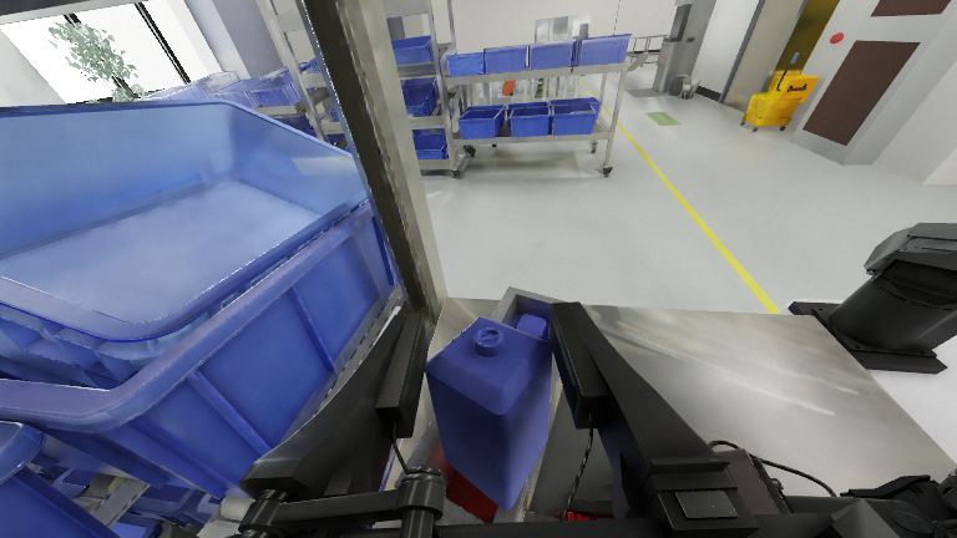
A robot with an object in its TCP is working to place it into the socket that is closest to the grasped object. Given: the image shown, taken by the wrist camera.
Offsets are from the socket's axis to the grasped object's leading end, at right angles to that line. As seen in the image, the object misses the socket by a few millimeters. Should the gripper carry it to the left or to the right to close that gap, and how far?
To the left, 14.3 mm
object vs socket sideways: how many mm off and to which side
14.3 mm, right
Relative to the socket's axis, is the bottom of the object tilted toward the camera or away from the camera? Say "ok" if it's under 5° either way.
toward
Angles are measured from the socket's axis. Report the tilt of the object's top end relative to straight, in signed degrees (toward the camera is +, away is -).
-12.5°
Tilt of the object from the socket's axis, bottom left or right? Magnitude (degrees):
left, 2.6°
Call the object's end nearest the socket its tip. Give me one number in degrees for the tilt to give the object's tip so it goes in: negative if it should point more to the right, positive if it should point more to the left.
-2.6°
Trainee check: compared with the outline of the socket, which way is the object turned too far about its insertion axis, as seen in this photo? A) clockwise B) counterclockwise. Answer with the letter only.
A
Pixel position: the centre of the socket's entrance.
(472, 454)
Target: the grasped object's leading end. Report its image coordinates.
(497, 446)
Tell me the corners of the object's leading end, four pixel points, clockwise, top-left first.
(489, 399), (550, 435), (508, 514), (441, 458)
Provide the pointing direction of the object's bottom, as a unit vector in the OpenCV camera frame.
[0.08, 0.89, 0.45]
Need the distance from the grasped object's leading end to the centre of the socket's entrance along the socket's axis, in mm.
9.6 mm
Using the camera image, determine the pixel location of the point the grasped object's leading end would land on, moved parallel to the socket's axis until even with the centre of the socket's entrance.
(497, 452)
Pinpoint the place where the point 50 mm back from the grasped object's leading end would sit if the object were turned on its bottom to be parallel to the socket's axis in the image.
(492, 405)
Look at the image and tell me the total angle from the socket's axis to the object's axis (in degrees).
12.8°
